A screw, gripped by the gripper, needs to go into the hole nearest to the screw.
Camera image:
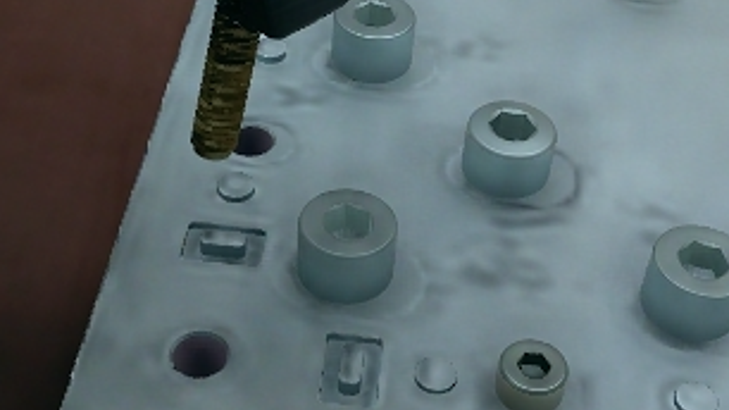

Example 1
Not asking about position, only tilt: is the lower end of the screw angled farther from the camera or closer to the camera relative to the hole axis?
closer

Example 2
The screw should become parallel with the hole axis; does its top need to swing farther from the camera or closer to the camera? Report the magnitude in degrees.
9° closer

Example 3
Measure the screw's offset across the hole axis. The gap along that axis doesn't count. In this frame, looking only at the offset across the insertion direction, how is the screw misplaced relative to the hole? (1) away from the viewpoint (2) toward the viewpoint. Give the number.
1

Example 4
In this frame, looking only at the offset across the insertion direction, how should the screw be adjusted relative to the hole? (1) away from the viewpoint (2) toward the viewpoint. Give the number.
2

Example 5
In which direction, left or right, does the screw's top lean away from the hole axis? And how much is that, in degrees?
11° right

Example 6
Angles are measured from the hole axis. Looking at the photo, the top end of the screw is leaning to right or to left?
right

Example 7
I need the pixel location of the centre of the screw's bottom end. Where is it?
(211, 152)

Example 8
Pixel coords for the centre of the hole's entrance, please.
(199, 354)

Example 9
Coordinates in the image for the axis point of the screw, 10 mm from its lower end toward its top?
(228, 69)

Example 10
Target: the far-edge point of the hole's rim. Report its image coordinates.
(198, 333)

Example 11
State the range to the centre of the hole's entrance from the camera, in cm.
14.9 cm

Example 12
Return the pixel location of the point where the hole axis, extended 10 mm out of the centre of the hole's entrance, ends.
(196, 298)

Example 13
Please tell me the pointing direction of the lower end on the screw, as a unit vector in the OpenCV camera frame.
[-0.23, 0.81, 0.53]

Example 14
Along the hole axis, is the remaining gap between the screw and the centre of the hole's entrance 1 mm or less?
no

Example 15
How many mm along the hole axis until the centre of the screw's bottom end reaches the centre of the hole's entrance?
30 mm

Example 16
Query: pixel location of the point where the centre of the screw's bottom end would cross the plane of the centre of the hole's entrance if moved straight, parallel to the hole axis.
(217, 337)
